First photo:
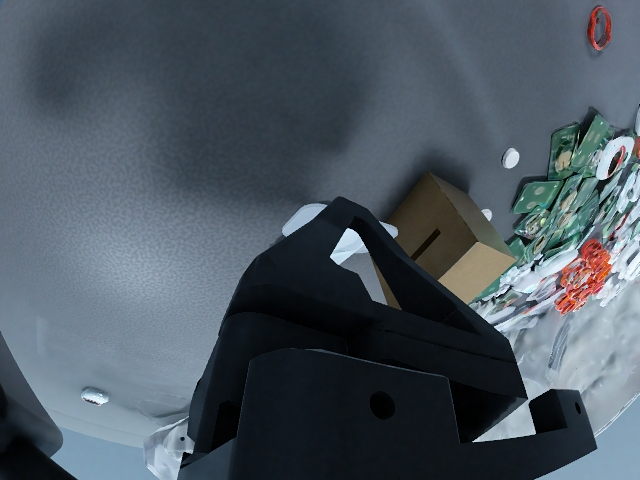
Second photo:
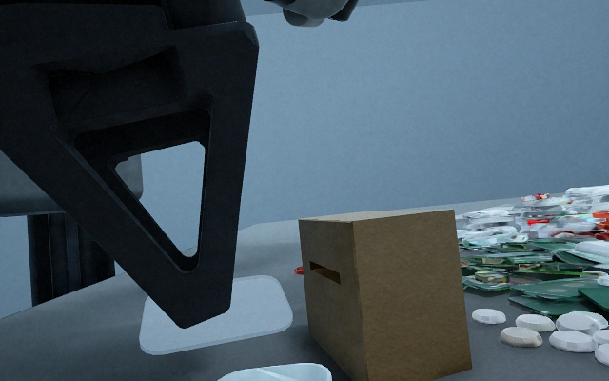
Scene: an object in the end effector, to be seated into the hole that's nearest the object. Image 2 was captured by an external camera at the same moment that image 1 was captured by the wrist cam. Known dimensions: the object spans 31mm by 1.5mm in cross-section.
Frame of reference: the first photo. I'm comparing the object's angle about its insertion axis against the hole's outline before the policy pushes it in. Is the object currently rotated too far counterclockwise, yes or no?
No.
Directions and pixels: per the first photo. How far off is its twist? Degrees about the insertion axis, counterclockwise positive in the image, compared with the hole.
-23
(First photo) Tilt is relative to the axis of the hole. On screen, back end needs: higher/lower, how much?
Higher, 2°
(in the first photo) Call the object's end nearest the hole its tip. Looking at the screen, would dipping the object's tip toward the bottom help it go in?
Yes
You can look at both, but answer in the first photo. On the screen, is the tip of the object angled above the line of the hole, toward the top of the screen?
Yes
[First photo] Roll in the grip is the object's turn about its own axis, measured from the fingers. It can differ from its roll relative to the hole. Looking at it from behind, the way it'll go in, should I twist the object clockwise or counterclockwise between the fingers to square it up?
counterclockwise
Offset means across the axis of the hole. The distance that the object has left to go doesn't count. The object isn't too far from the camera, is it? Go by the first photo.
Yes, it is.
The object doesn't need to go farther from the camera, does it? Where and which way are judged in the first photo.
No, it doesn't.
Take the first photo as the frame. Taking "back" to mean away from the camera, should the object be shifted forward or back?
forward
